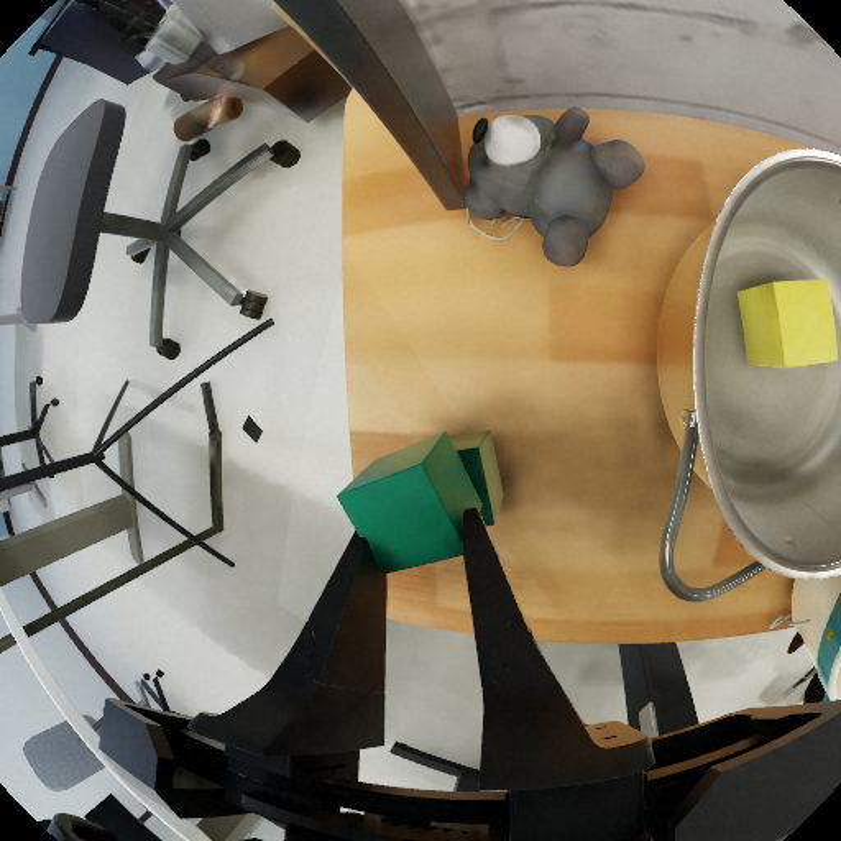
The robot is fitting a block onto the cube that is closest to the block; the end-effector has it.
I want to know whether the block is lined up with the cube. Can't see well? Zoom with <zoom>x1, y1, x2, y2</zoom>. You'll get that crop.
<zoom>330, 360, 560, 590</zoom>
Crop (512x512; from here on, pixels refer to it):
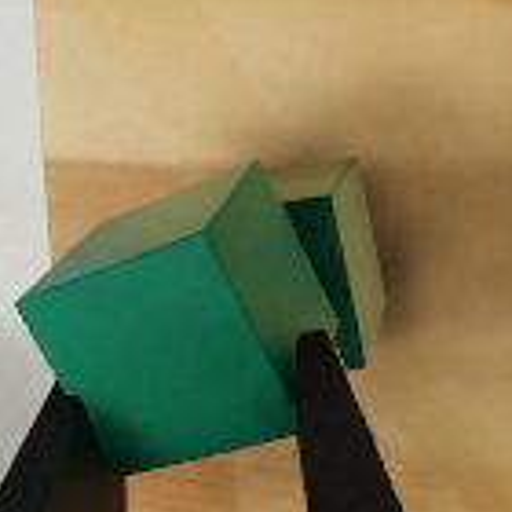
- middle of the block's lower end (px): (216, 273)
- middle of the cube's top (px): (259, 297)
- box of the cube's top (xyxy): [154, 194, 366, 387]
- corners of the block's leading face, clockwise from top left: (97, 222), (259, 155), (340, 324), (179, 374)
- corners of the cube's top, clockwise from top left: (154, 222), (331, 194), (366, 371), (195, 387)
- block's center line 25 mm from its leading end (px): (165, 353)
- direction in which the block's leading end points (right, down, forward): [0.28, -0.27, 0.92]
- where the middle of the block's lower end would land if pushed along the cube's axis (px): (224, 264)
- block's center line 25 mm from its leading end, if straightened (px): (158, 336)

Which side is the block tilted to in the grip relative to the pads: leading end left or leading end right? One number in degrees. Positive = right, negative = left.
4.5

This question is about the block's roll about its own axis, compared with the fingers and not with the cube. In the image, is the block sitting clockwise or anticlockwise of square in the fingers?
anticlockwise

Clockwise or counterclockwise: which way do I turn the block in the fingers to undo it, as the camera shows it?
clockwise

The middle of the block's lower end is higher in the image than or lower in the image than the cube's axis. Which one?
higher

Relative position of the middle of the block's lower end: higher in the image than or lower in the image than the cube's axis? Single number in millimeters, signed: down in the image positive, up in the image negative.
-5

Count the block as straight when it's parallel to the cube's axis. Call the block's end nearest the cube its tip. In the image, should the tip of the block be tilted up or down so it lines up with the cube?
down

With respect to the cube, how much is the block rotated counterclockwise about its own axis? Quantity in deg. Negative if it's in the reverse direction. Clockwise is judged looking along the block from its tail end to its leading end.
11.9

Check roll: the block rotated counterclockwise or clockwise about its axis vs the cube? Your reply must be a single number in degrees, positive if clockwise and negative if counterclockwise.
-11.9

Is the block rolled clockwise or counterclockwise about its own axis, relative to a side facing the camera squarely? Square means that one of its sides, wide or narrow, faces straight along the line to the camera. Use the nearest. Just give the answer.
clockwise
